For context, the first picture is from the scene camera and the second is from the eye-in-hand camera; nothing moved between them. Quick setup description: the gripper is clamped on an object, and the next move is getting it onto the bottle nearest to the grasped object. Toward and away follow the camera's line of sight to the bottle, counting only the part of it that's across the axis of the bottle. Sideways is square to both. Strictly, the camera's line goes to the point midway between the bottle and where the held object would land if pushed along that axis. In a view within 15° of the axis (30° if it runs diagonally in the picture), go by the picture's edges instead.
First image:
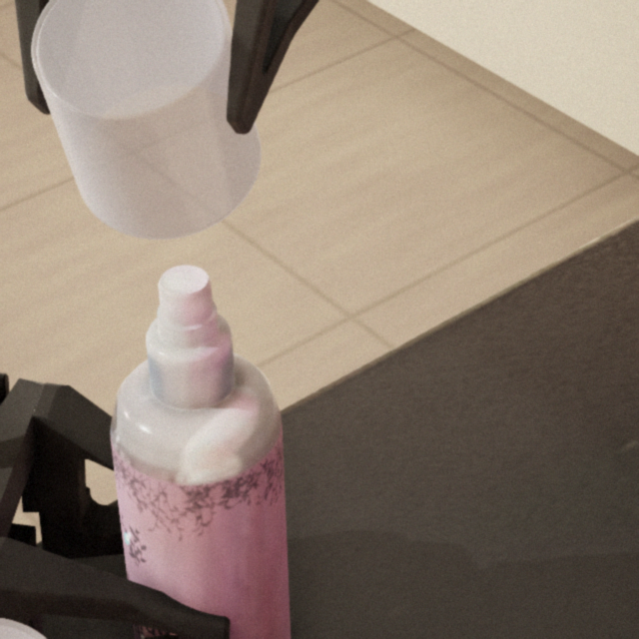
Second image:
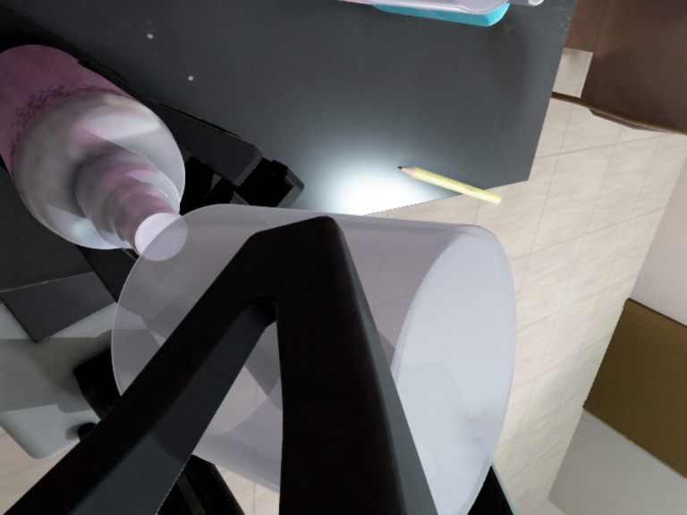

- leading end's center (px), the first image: (168, 160)
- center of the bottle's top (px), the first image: (184, 279)
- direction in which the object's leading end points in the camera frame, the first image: [0.10, 0.48, 0.87]
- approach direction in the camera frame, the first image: [0.03, 0.78, 0.63]
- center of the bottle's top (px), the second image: (161, 237)
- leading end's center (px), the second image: (222, 323)
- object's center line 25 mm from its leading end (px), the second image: (313, 346)
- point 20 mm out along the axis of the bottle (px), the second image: (191, 270)
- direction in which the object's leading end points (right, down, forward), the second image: [-0.81, -0.10, 0.58]
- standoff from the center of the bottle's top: 38.3 mm
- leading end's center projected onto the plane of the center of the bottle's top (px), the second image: (159, 249)
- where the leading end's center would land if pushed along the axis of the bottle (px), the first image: (179, 272)
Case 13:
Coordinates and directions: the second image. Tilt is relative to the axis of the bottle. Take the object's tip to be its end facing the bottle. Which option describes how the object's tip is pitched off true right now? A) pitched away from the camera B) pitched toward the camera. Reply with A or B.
A
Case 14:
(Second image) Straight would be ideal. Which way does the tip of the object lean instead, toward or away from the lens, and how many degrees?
Away from the lens, 4°
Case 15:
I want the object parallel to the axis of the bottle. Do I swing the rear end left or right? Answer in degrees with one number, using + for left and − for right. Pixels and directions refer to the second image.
23
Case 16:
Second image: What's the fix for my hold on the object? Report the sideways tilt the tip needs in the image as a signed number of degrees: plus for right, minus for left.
23°
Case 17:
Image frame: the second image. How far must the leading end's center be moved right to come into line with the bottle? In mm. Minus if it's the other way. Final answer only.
2.6
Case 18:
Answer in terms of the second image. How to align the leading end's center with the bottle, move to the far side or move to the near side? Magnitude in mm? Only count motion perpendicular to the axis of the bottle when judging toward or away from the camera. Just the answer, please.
2.6 mm to the near side
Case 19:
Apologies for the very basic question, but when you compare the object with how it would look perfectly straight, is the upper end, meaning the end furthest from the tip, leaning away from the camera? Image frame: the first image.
No
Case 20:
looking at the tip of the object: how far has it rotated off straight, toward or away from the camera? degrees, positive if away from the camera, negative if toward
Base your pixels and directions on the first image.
+22°
